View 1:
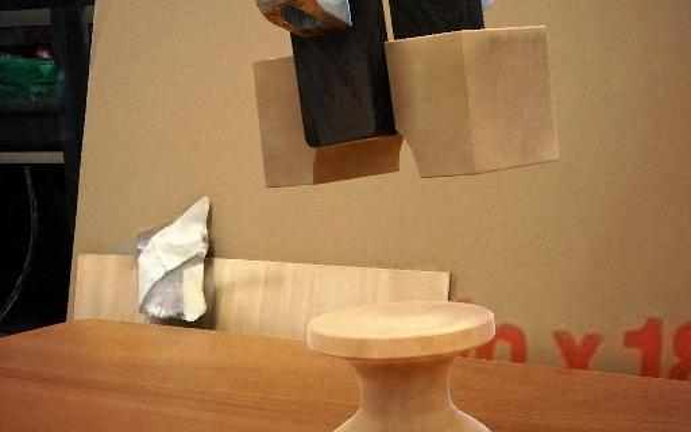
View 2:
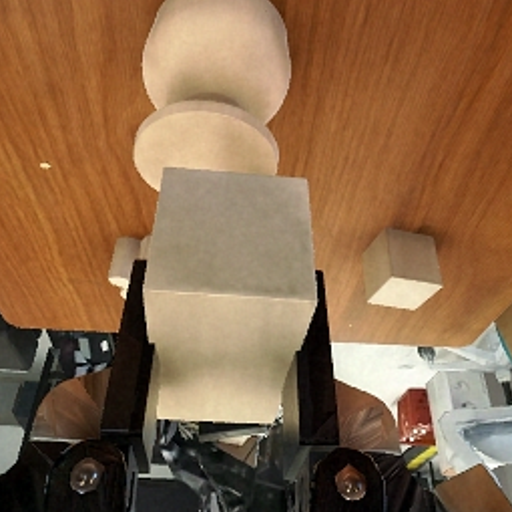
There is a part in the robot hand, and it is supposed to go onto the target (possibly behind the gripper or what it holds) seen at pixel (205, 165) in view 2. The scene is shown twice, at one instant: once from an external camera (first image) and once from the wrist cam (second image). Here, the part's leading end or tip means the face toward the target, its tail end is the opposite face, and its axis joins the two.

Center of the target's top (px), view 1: (400,317)
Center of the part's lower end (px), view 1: (408,174)
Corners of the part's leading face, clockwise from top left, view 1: (265,188), (351,174), (560,160), (476,175)
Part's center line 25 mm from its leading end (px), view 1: (396,61)
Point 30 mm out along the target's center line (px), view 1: (391,180)
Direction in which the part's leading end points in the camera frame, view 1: [0.11, 0.99, 0.07]
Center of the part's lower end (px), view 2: (227,257)
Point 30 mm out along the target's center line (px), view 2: (194,257)
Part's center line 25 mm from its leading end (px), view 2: (221,355)
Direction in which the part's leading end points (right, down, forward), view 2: [0.00, -0.74, 0.67]
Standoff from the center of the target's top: 30.3 mm
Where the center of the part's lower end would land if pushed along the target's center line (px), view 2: (234,163)
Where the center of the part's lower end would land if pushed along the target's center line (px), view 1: (416,310)
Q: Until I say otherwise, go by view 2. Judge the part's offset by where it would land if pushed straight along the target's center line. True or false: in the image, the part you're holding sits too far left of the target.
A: False
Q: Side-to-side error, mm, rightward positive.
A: 8.0 mm
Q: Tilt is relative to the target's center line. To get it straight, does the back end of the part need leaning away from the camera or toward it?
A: Away from the camera
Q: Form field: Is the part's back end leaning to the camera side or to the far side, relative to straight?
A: The back end leans 3.7° to the camera side.
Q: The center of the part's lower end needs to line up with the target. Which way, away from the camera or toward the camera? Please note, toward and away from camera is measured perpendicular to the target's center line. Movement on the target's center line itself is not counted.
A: Away
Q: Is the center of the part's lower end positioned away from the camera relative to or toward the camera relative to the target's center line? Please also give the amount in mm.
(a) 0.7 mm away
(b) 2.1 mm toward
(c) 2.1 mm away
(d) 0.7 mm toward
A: b
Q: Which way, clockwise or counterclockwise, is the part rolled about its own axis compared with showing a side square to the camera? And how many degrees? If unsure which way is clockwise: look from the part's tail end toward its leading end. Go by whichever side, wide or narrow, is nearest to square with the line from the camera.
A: Clockwise, 1.3°
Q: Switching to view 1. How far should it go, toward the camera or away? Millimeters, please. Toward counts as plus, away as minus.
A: +7.3 mm
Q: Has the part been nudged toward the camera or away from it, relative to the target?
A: Away from it
